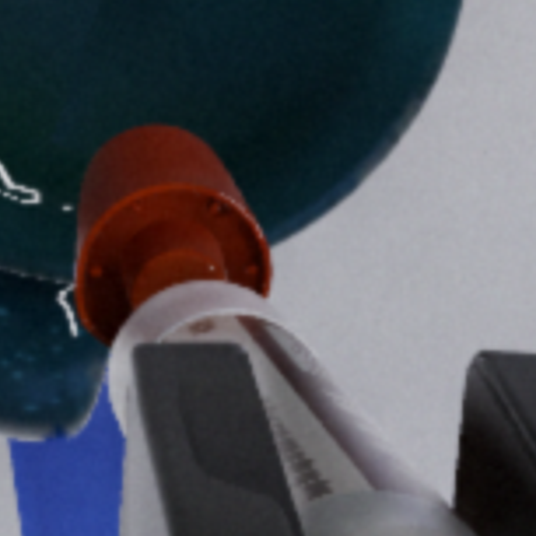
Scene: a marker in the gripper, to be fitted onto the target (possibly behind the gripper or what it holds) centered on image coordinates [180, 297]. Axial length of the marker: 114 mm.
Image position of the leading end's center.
[205, 376]

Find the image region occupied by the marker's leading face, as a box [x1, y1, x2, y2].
[107, 279, 302, 472]

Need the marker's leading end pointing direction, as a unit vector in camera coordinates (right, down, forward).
[-0.02, -0.10, 0.99]

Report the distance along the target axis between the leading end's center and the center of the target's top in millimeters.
3.9 mm

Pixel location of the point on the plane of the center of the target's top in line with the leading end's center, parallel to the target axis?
[200, 359]

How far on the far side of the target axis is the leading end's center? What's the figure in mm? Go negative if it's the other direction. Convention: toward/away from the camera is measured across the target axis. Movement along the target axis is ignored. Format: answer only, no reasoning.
+6.4

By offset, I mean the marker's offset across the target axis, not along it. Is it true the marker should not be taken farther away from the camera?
Yes

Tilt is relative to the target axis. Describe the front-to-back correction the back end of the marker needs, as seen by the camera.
Leaning away from the camera

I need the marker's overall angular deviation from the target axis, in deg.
13°
